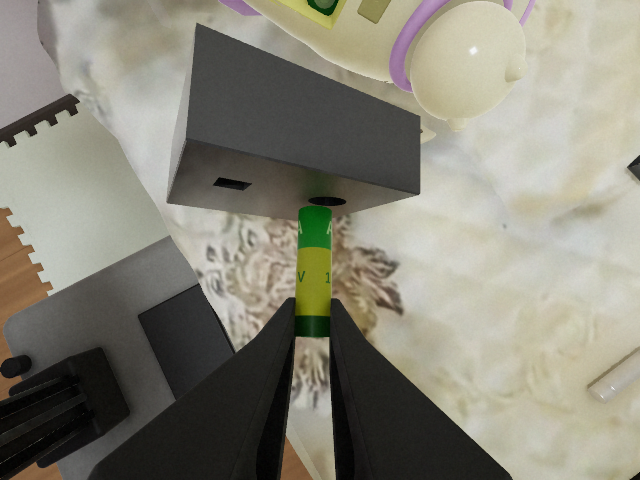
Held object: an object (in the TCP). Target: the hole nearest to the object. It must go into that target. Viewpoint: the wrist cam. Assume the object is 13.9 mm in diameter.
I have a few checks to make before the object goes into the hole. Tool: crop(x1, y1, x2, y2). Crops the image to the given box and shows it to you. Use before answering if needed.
crop(230, 150, 420, 340)
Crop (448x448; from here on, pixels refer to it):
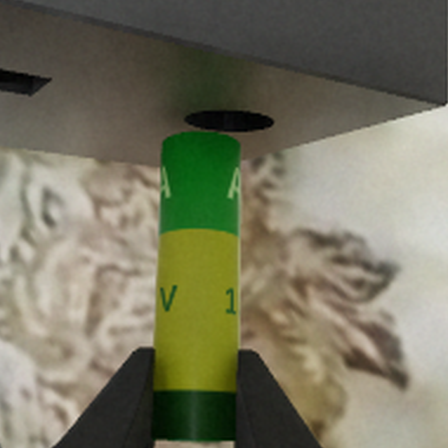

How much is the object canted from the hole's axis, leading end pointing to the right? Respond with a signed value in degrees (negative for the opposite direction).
-1.0

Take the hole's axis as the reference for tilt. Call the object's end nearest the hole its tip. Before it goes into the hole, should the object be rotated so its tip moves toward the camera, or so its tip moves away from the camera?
It should be rotated so its tip moves toward the camera.

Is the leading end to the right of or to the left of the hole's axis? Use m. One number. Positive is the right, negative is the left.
-0.005

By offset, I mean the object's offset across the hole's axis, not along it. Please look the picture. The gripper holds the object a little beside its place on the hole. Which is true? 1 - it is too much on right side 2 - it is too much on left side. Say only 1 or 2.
2

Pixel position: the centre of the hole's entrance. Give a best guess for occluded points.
[229, 121]

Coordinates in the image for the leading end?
[201, 139]

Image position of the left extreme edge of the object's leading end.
[161, 138]

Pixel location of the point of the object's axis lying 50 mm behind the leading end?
[194, 438]

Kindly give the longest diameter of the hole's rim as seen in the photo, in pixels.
91 px

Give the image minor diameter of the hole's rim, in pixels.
22 px

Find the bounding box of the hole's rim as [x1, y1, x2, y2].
[184, 109, 274, 132]

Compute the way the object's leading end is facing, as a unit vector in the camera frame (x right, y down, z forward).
[0.02, -0.95, 0.30]

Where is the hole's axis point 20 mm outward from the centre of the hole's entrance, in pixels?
[225, 236]

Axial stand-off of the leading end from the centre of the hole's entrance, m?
0.003 m

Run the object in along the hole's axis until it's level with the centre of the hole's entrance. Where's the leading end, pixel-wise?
[202, 123]
